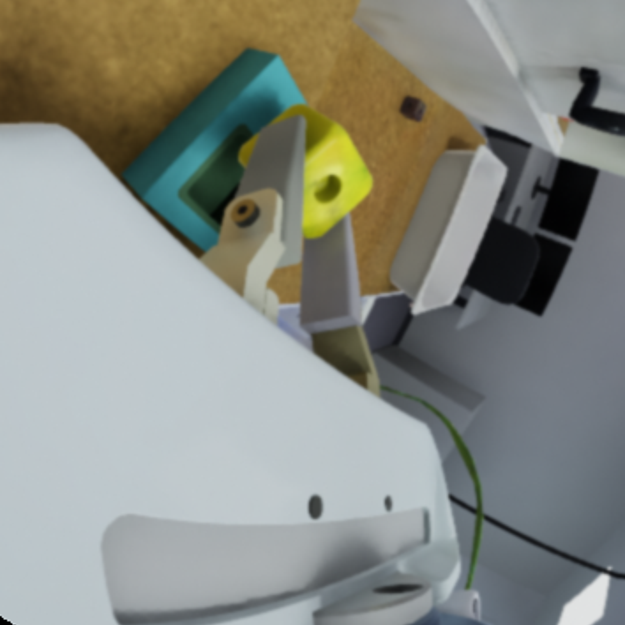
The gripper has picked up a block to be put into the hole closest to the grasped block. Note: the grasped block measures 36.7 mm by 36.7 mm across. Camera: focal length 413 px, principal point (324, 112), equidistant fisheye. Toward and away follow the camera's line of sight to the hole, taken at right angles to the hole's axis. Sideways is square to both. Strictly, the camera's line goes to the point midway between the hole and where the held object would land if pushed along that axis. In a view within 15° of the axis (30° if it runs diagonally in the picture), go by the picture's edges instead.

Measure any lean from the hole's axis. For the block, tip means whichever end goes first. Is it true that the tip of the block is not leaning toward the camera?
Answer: Yes
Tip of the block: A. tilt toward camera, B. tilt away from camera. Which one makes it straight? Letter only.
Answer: A
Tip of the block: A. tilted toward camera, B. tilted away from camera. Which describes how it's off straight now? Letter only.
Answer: B
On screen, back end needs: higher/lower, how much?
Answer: Higher, 10°
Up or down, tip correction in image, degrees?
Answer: Down 10°
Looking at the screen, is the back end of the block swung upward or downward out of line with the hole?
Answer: downward
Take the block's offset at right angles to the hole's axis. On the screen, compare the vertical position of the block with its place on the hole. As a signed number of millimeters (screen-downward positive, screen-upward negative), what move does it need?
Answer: +25 mm
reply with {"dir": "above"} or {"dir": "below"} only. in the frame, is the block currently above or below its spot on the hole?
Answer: {"dir": "above"}
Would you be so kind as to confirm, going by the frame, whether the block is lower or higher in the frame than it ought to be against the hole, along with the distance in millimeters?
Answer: Higher, 25 mm
